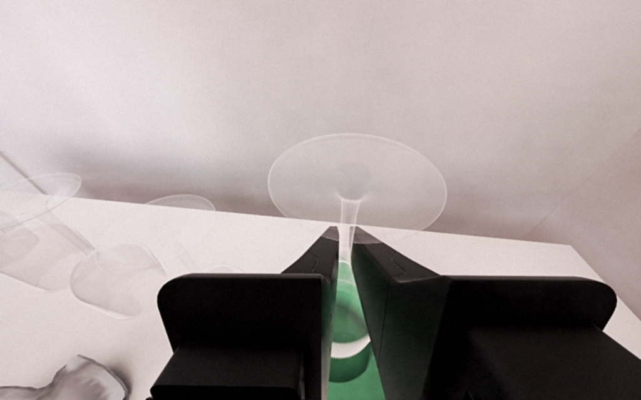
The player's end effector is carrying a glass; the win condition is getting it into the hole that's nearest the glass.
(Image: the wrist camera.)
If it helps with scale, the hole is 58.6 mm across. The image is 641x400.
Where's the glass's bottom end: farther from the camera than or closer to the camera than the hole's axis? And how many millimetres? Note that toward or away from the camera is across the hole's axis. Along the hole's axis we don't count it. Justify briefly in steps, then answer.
Leading end at (337, 314), hole at (335, 329)
Gap along the axis ≈ 1.9 mm
Pushed straight in, it lands at (337, 315)
Its miss has a component of 14.0 px farther from the camera
Scale that way ≈ 1.46 px/mm
Offset = 14.0 / 1.46 = 9.6 mm
Answer: Farther, 9.6 mm

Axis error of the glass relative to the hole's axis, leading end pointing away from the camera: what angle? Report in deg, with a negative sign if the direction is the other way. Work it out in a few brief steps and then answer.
Leading end at (337, 314)
50 mm back along its center line: (341, 285)
If it were straight, that would be at (341, 283)
The difference has a component of 1.4 px closer to the camera
At about 1.61 px/mm, that's 1.4 / 1.61 = 0.9 mm
Its top leans asin(0.9 / 50) = 1° that way, so its leading end points farther from the camera
Answer: 1

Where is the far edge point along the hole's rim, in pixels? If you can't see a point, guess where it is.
(341, 290)

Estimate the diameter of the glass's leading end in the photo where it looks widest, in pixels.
79 px

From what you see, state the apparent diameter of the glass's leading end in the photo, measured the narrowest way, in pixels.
71 px

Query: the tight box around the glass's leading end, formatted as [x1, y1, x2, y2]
[301, 280, 373, 359]
